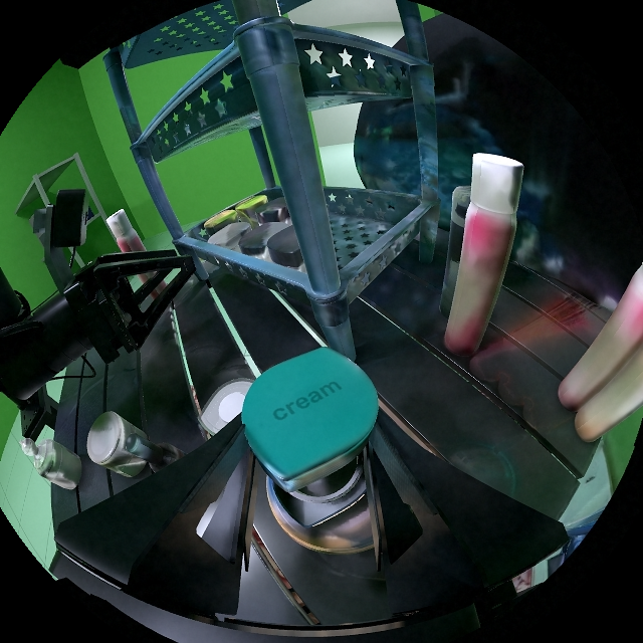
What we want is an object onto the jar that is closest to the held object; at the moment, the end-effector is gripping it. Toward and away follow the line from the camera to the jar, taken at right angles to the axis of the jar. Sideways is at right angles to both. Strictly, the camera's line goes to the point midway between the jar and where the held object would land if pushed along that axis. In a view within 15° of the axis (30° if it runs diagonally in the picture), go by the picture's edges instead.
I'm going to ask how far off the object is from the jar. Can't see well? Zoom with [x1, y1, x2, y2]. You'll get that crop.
[180, 360, 420, 600]
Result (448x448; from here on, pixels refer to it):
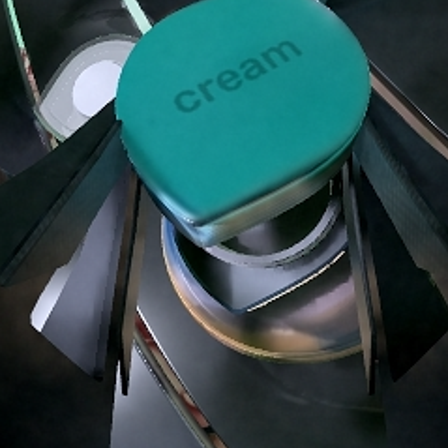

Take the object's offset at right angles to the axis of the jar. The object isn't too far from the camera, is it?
Yes, it is.

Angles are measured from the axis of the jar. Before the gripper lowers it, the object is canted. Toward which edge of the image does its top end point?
Right

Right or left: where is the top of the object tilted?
right
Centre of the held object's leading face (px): (244, 115)
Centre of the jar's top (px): (255, 183)
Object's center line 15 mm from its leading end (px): (241, 74)
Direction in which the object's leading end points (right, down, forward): [0.00, 0.81, 0.59]
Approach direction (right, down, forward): [0.18, 0.69, 0.70]
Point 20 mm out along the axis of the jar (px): (232, 157)
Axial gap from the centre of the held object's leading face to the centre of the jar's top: 6.7 mm
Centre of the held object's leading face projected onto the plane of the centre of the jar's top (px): (250, 126)
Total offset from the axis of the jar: 13.6 mm
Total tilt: 14°
